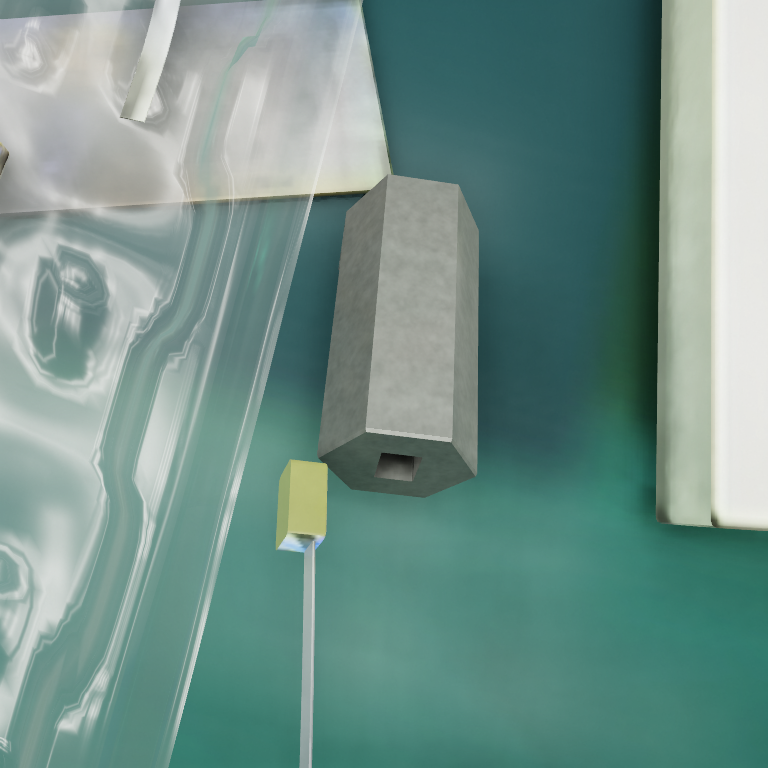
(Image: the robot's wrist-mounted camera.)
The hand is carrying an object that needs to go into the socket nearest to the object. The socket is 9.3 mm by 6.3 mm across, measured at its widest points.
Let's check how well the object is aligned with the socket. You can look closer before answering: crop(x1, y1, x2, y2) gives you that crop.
crop(80, 280, 450, 650)
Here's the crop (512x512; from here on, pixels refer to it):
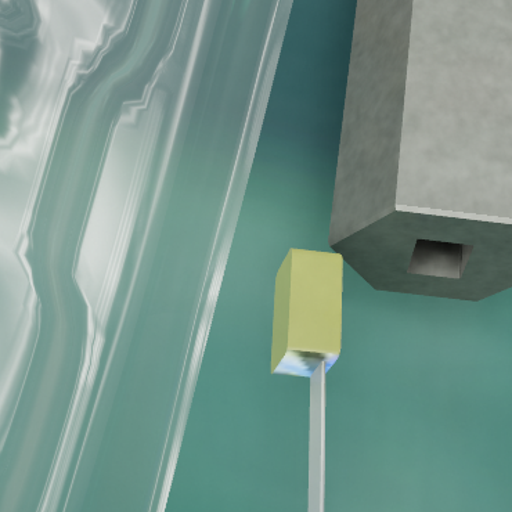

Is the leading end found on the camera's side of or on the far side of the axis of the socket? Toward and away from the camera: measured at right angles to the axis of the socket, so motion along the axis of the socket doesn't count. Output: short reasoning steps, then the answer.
Leading end at [308, 263], socket at [439, 259]
Gap along the axis ≈ 3.3 mm
Pushed straight in, it lands at [312, 235]
Its miss has a component of 12.0 px towards the camera
Scale that way ≈ 3.82 px/mm
Offset = 12.0 / 3.82 = 3.1 mm
Answer: Camera's side

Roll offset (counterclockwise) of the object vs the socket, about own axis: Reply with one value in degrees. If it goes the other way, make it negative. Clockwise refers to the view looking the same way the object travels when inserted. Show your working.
Across its leading end, its midline runs from [283, 260] to [333, 265]
Matched to the socket, that would run from [283, 262] to [334, 264]
So it's rolled about 11° clockwise
Answer: -11

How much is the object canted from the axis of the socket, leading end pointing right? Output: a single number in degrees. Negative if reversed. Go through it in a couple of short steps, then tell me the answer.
Leading end at [308, 263]
20 mm back along its center line: [301, 449]
If it were straight, that would be at [284, 447]
The difference has a component of 16.7 px right
At about 10.12 px/mm, that's 16.7 / 10.12 = 1.7 mm
Its tail end leans asin(1.7 / 20) = 5° that way, so its leading end points left
Answer: -5

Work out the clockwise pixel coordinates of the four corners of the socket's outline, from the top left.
[417, 238], [474, 245], [460, 278], [406, 272]

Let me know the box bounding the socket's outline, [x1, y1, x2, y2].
[406, 238, 474, 278]

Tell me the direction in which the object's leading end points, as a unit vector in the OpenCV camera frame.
[-0.01, -0.87, 0.49]
